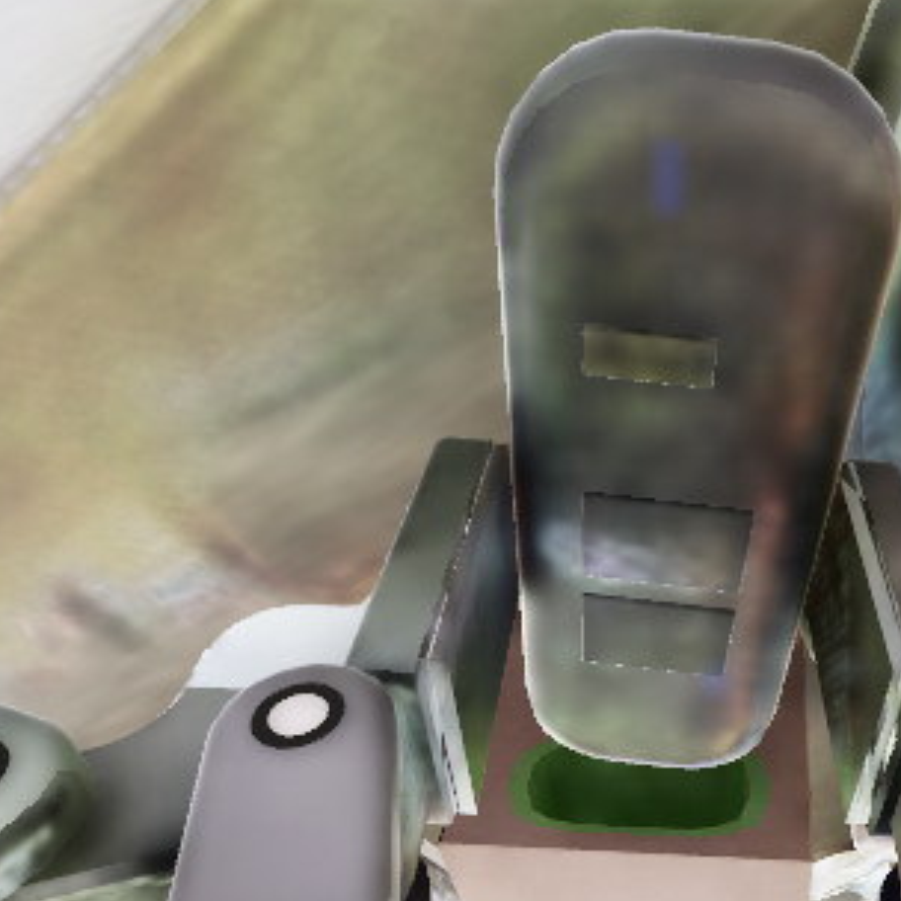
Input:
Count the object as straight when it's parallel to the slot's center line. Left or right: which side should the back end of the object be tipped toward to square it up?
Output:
Left
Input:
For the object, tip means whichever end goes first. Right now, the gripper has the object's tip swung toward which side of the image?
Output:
Left
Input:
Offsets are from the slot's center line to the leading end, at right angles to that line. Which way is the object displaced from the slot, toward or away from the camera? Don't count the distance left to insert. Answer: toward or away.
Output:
toward
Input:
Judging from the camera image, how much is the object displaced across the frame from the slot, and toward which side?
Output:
2.2 mm toward the right
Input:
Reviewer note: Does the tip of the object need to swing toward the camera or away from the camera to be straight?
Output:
The tip needs to swing 2.3° toward the camera.
